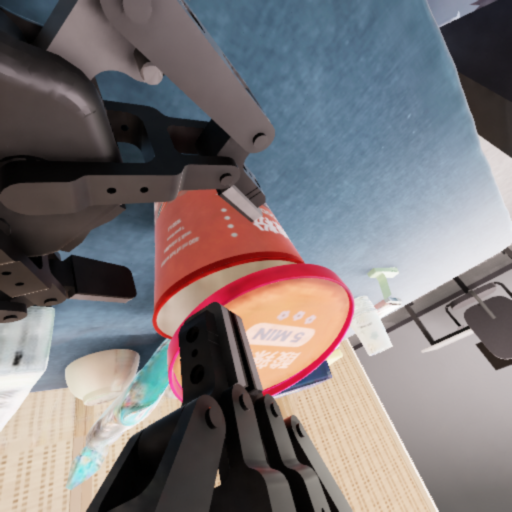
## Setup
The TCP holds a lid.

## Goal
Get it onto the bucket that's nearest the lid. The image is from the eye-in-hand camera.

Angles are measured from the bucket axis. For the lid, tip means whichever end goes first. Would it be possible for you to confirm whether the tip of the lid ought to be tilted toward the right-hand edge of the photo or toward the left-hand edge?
It ought to be tilted toward the right-hand edge.
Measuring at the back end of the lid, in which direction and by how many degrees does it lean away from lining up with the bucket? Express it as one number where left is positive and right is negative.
-3°
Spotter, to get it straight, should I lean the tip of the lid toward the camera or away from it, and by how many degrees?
Toward the camera, 14°
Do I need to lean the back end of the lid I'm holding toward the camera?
No.
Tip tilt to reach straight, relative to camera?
14° toward the camera.
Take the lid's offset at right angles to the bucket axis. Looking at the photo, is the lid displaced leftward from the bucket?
No
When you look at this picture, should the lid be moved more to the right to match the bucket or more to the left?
left
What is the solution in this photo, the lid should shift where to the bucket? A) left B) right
A
